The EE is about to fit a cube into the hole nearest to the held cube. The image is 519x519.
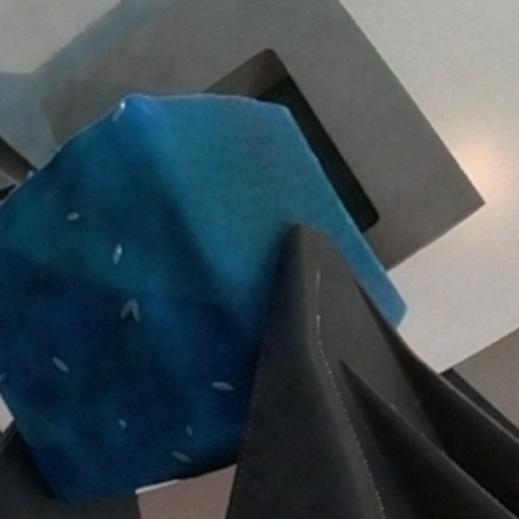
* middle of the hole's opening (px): [230, 189]
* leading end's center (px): [244, 264]
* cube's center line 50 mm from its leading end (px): [114, 319]
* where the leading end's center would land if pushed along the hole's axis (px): [264, 263]
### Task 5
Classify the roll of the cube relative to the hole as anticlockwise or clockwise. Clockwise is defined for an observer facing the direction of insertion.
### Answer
clockwise
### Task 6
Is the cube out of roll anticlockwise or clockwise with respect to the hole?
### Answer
clockwise
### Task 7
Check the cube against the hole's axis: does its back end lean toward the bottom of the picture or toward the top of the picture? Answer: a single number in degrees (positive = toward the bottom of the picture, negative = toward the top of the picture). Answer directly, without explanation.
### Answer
12.1
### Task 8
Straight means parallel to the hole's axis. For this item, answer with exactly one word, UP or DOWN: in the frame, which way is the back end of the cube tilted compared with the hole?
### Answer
DOWN
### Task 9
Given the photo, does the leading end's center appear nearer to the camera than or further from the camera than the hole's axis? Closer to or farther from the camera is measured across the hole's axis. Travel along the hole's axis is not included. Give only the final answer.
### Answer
nearer
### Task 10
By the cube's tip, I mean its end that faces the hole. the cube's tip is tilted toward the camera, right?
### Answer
yes
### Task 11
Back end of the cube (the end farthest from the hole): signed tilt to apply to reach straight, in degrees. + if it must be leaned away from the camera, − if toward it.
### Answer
-7.2°
